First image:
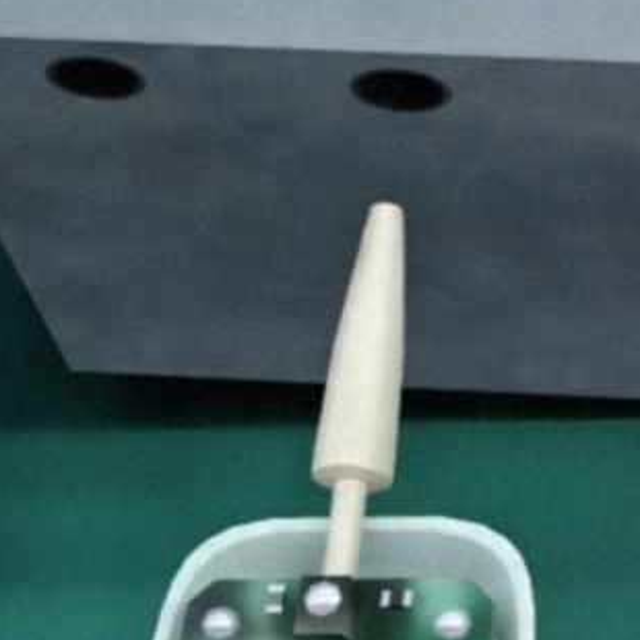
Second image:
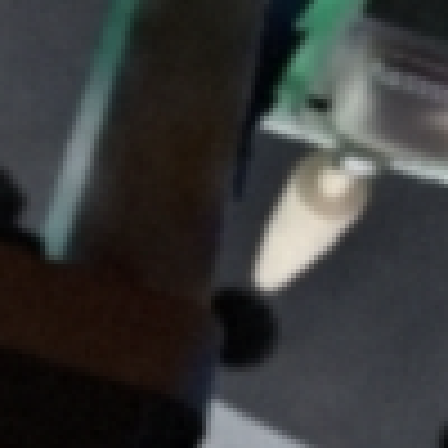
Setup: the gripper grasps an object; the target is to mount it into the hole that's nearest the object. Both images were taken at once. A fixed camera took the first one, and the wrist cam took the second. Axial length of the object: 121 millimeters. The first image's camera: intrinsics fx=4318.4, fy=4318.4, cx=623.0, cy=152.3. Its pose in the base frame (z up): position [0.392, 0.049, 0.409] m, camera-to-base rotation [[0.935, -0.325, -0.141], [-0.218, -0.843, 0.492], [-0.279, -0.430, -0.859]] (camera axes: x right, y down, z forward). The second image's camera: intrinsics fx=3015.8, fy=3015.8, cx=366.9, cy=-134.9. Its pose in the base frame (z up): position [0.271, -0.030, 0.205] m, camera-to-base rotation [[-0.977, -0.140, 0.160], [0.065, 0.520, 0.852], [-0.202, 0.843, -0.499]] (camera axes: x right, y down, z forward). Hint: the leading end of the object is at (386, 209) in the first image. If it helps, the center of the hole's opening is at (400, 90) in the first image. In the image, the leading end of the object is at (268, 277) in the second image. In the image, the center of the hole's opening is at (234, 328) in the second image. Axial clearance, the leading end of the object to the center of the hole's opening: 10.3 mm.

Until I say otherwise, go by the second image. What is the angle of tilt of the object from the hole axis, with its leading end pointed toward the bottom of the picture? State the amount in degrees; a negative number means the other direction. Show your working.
Leading end at (268, 277)
50 mm back along its center line: (410, 70)
If it were straight, that would be at (407, 68)
The difference has a component of 1.6 px toward the bottom of the picture
At about 11.56 px/mm, that's 1.6 / 11.56 = 0.1 mm
Its rear end leans asin(0.1 / 50) = 0° that way
=> 0
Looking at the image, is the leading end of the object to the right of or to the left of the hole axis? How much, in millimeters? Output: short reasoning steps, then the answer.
Leading end at (268, 277), hole at (234, 328)
Gap along the axis ≈ 10.3 mm
Pushed straight in, it lands at (244, 312)
Its miss has a component of 10.5 px right
Scale that way ≈ 10.18 px/mm
Offset = 10.5 / 10.18 = 1.0 mm
=> Right, 1.0 mm
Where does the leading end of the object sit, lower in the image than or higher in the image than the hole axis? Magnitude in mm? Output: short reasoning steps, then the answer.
Leading end at (268, 277), hole at (234, 328)
Gap along the axis ≈ 10.3 mm
Pushed straight in, it lands at (244, 312)
Its miss has a component of 16.5 px toward the top of the picture
Scale that way ≈ 9.92 px/mm
Offset = 16.5 / 9.92 = 1.7 mm
=> Higher, 1.7 mm
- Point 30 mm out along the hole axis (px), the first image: (360, 416)
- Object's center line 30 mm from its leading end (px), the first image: (343, 541)
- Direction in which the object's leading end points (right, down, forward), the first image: [0.10, -0.90, 0.42]
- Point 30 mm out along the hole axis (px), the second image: (306, 220)
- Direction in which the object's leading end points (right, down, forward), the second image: [-0.25, 0.45, 0.86]
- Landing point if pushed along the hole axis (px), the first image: (400, 100)
